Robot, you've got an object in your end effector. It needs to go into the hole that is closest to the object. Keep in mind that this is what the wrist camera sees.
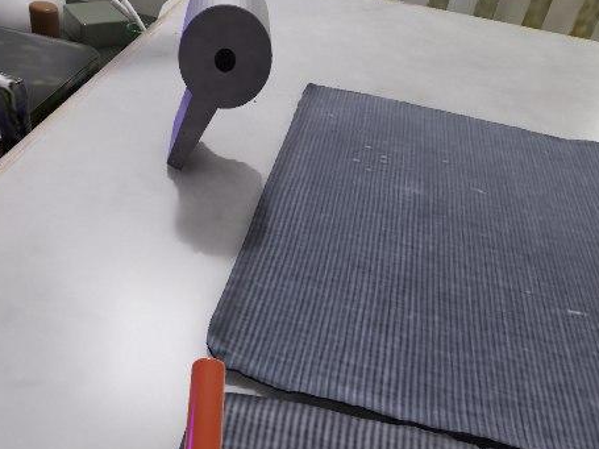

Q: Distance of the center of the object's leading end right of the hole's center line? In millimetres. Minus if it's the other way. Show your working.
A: Leading end at [208, 366], hole at [225, 60]
Gap along the axis ≈ 228.5 mm
Pushed straight in, it lands at [225, 46]
Its miss has a component of 0.1 px right
Scale that way ≈ 1.94 px/mm
Offset = 0.1 / 1.94 = 0.1 mm
Answer: 0.1
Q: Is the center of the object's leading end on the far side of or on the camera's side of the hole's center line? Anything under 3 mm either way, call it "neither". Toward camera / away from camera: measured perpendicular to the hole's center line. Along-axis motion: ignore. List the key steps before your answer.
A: Leading end at [208, 366], hole at [225, 60]
Gap along the axis ≈ 228.5 mm
Pushed straight in, it lands at [225, 46]
Its miss has a component of 13.8 px towards the camera
Scale that way ≈ 2.17 px/mm
Offset = 13.8 / 2.17 = 6.4 mm
Answer: camera's side
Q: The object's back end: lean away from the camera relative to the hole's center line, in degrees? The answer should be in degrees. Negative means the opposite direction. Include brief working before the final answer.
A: Leading end at [208, 366]
10 mm back along its center line: [206, 401]
If it were straight, that would be at [207, 396]
The difference has a component of 4.9 px away from the camera
At about 2.73 px/mm, that's 4.9 / 2.73 = 1.8 mm
Its back end leans asin(1.8 / 10) = 10° that way, so its leading end points towards the camera
Answer: 10
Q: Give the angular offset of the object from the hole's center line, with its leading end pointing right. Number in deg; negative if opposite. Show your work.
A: Leading end at [208, 366]
10 mm back along its center line: [206, 401]
If it were straight, that would be at [207, 396]
The difference has a component of 0.5 px left
At about 4.17 px/mm, that's 0.5 / 4.17 = 0.1 mm
Its back end leans asin(0.1 / 10) = 1° that way, so its leading end points right
Answer: 1
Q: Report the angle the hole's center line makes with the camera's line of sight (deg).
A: 18°
